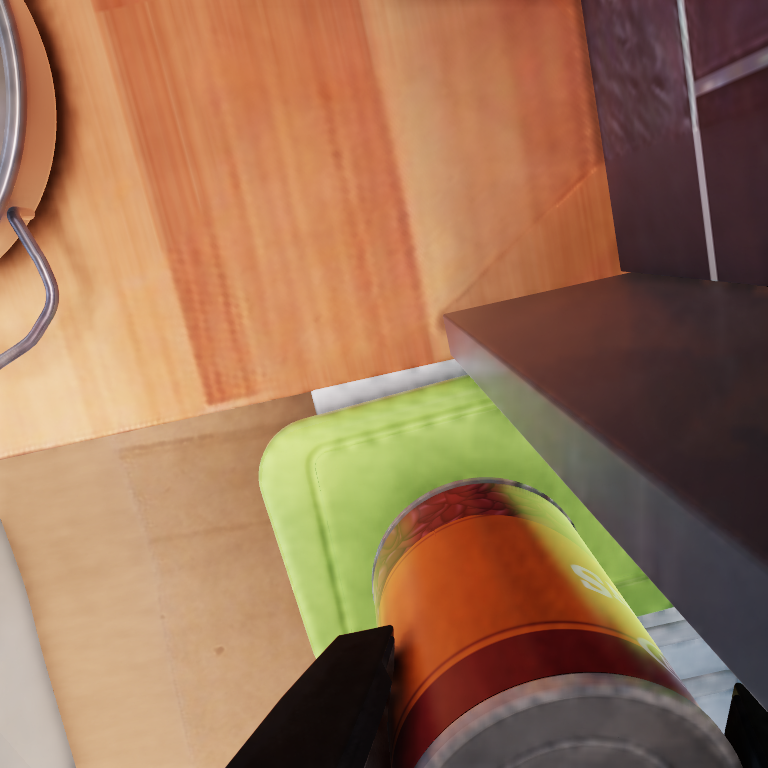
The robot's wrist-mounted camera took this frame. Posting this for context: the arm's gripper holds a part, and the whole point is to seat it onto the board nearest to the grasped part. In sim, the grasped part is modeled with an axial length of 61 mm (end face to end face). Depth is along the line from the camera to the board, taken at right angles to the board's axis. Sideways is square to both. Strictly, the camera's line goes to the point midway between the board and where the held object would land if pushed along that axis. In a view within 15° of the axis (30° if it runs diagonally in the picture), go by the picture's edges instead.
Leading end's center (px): (478,575)
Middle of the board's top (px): (537,509)
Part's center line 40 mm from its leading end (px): (529,714)
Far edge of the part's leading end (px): (522,654)
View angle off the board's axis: 26°
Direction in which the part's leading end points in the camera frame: [-0.07, -0.27, 0.96]
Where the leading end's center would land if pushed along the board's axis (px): (458,521)
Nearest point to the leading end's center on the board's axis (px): (572,560)
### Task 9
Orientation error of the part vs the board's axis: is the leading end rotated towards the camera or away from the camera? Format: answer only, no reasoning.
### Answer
Towards
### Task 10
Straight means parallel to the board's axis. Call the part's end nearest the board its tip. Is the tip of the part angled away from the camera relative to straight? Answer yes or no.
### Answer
no
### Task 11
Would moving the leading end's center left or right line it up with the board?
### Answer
Right
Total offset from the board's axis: 19.8 mm
